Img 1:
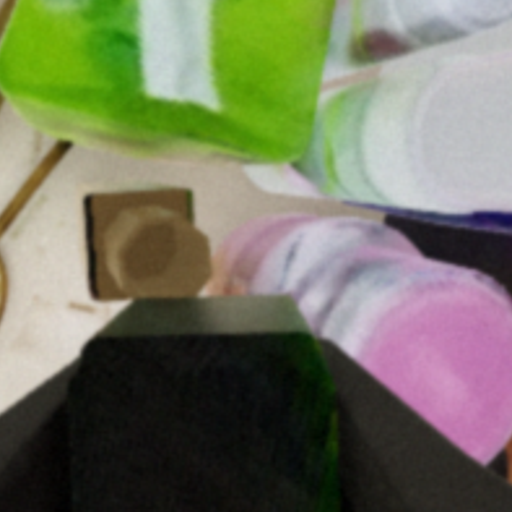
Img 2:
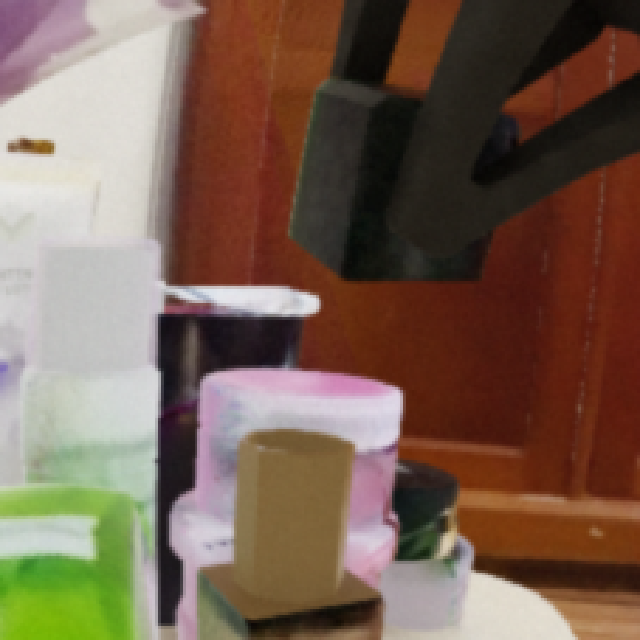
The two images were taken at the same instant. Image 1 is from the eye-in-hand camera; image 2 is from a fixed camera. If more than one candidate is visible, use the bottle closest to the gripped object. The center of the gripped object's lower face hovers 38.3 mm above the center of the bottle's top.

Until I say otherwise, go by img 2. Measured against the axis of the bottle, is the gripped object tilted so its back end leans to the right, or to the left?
right
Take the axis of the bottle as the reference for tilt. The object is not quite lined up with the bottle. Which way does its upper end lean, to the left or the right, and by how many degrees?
To the right, 4°
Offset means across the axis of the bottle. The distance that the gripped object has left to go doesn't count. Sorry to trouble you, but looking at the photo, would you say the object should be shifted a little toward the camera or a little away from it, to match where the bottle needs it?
toward
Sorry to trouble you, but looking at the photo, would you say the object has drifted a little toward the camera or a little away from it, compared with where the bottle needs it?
away
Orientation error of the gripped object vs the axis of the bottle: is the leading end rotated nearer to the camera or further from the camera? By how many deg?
further, 21°
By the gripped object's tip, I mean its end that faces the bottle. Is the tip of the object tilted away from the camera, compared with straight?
Yes
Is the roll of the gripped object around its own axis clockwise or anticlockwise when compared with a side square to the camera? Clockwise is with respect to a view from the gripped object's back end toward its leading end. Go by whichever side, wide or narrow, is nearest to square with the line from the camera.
anticlockwise
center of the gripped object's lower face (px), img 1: [214, 391]
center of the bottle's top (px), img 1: [166, 263]
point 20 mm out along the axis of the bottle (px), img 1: [188, 282]
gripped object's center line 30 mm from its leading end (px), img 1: [204, 482]
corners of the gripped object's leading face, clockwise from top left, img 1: [127, 298], [295, 293], [303, 486], [135, 486]
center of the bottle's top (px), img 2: [297, 441]
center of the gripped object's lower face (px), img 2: [383, 255]
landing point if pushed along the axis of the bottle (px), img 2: [361, 440]
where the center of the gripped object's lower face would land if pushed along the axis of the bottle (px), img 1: [163, 323]
